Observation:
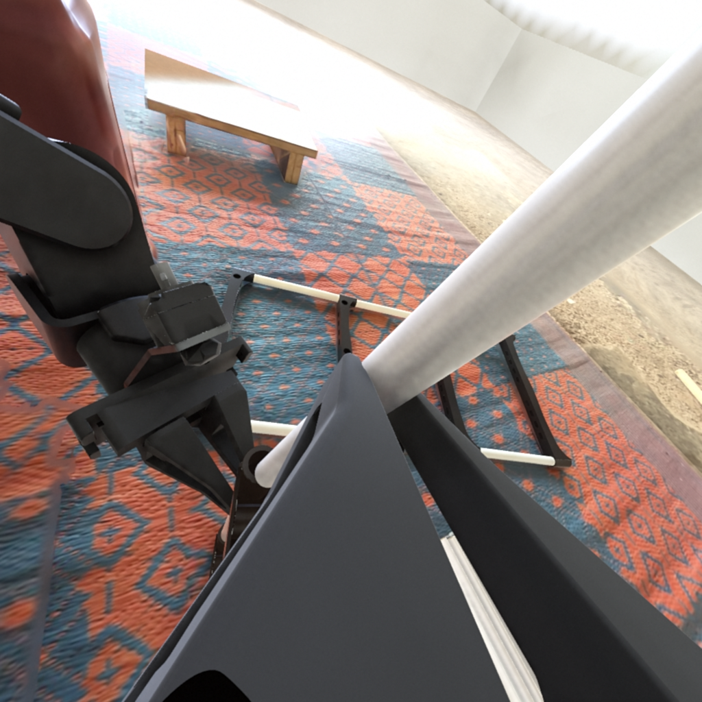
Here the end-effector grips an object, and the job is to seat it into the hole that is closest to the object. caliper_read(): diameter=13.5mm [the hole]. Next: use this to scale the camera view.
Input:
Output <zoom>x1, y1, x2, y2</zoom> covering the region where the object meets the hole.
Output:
<zoom>220, 450, 320, 550</zoom>
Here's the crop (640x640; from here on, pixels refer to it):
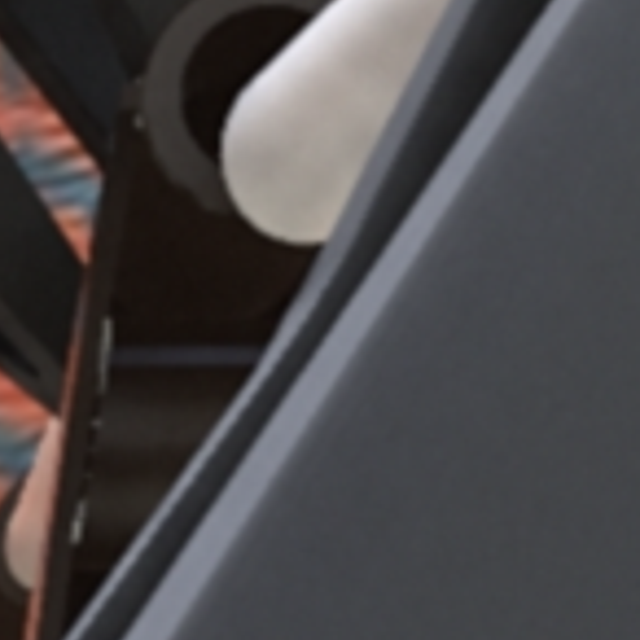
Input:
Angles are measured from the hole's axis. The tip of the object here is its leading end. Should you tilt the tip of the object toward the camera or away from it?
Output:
toward
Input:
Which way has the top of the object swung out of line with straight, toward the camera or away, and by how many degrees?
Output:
Toward the camera, 4.9°
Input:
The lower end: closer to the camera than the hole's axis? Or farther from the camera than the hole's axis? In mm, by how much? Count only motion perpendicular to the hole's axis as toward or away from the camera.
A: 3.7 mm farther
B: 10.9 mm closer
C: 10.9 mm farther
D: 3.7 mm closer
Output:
D
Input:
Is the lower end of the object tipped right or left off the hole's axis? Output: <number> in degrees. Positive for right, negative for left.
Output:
-7.0
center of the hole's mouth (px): [269, 89]
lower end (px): [312, 147]
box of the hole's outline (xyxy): [180, 4, 355, 178]
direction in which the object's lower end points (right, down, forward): [-0.45, 0.49, 0.75]
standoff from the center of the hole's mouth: 2.9 mm
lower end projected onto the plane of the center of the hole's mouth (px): [305, 160]
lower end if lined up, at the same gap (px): [275, 75]
